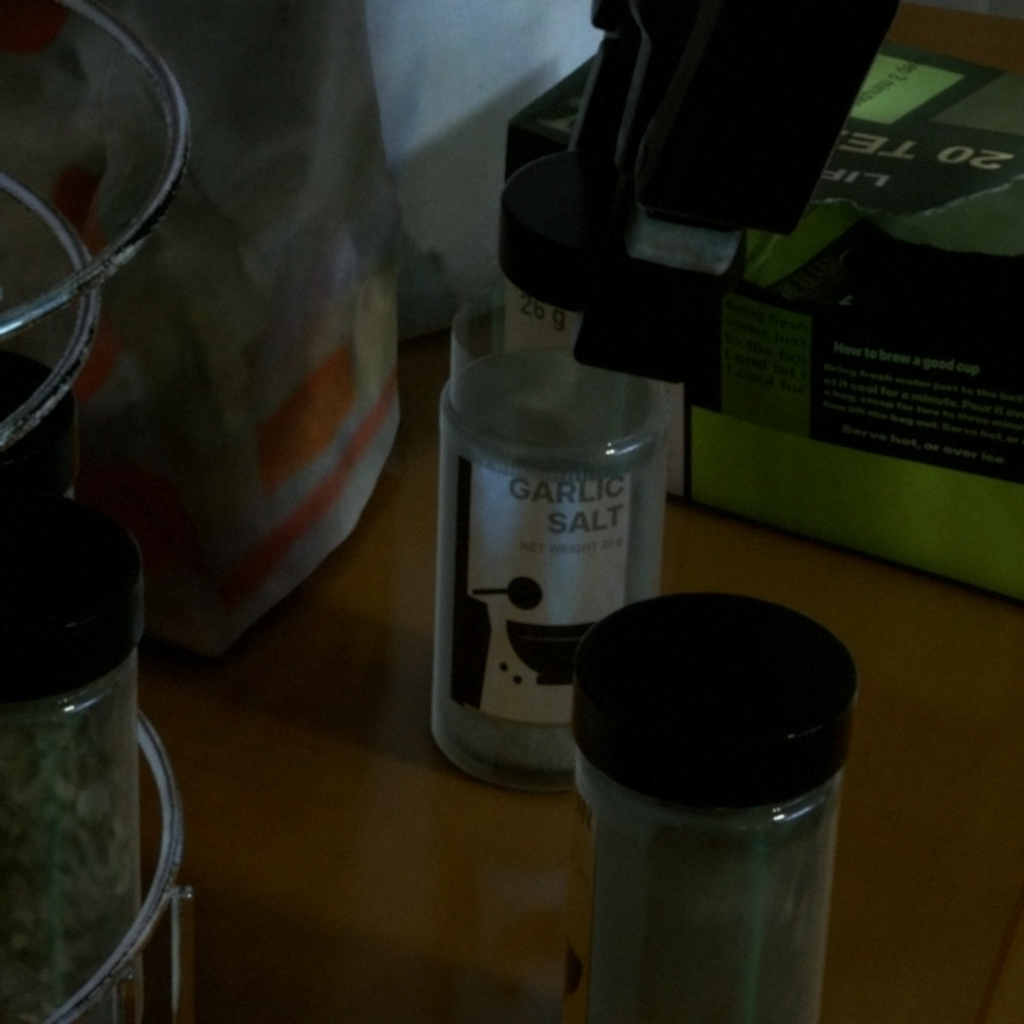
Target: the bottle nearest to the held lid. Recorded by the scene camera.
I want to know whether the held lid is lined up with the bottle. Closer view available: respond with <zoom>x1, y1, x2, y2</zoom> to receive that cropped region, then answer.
<zoom>320, 50, 830, 560</zoom>
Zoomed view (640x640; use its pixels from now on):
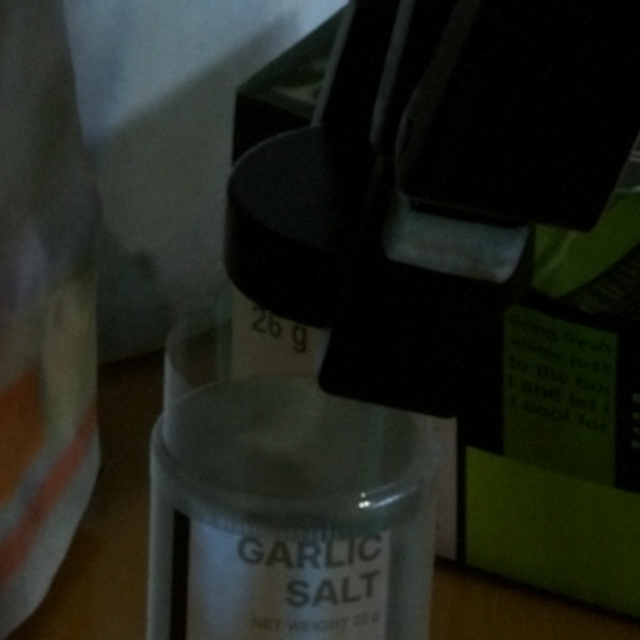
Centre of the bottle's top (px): (296, 434)
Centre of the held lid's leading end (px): (378, 263)
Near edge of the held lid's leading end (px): (375, 338)
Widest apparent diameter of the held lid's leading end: 310 px
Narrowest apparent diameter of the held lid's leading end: 145 px
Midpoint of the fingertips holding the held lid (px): (367, 315)
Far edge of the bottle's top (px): (301, 367)
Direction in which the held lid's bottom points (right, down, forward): [-0.03, 0.85, 0.52]
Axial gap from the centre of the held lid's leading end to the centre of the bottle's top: 28 mm
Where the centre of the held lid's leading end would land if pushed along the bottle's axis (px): (368, 435)
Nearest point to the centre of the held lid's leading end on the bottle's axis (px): (304, 263)
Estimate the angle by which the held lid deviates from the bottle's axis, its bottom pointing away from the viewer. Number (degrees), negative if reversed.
1
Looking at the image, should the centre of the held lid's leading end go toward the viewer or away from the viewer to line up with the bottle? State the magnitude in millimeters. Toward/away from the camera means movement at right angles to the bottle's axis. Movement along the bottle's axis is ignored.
1 mm toward
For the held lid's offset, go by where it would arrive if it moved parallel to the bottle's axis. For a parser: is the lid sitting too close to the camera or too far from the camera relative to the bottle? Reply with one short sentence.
It is too far from the camera.
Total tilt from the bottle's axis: 1 degree
